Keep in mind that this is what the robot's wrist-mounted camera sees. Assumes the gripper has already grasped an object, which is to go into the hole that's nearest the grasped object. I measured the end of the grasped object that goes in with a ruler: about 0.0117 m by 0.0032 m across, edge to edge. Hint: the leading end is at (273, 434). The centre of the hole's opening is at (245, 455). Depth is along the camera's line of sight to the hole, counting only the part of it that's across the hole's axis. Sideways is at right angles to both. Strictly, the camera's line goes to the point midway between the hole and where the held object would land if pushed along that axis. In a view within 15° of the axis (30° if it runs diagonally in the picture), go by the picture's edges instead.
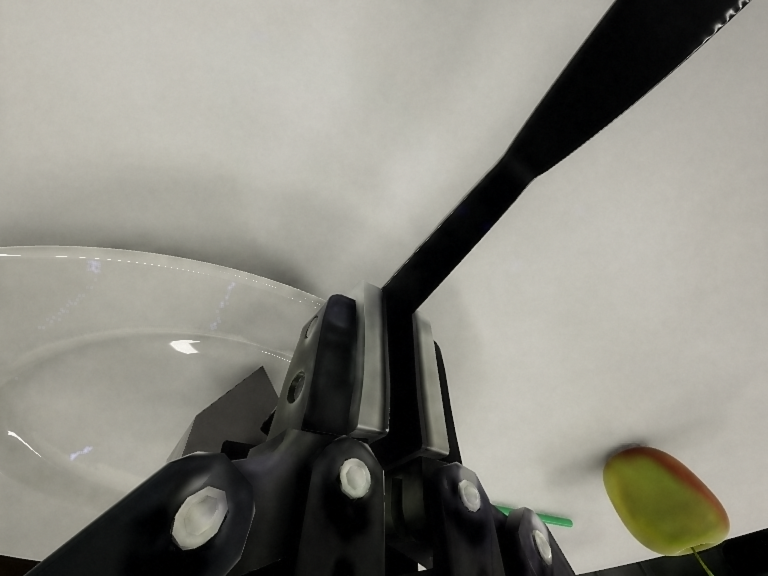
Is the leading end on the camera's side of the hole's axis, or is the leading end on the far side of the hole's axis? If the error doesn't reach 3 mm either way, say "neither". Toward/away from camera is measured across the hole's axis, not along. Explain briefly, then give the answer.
Leading end at (273, 434), hole at (245, 455)
Gap along the axis ≈ 4.2 mm
Pushed straight in, it lands at (268, 440)
Its miss has a component of 26.7 px away from the camera
Scale that way ≈ 2.87 px/mm
Offset = 26.7 / 2.87 = 9.3 mm
Answer: Far side

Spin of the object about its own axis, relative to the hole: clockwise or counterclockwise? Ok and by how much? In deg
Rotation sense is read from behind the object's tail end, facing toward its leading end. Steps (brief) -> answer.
Across its leading end, its midline runs from (260, 426) to (286, 442)
Matched to the hole, that would run from (258, 431) to (288, 437)
So it's rolled about 22° clockwise
Answer: Clockwise, 22°

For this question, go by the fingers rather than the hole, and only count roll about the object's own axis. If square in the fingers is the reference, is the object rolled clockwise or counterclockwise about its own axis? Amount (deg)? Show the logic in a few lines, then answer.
Across its leading end, its midline runs from (260, 426) to (286, 442)
Square in the fingers, that would run from (258, 431) to (287, 437)
So it's rolled about 19° clockwise
Answer: Clockwise, 19°

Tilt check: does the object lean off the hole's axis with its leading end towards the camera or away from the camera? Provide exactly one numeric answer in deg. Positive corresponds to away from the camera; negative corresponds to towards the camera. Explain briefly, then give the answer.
If it were straight, the object would be seen about 35° from end-on
It's seen about 34° from end-on
Its tail end leans 35 - 34 = 1° towards the camera, so its leading end points away from the camera
Answer: 1

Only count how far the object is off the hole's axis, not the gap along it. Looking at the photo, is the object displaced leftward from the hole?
No

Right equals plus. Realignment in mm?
-2.5 mm
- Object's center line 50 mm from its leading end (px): (348, 352)
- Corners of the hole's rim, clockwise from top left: (223, 439), (270, 447), (266, 470), (217, 464)
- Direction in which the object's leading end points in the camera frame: [-0.59, 0.69, 0.43]
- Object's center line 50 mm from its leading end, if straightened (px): (349, 351)
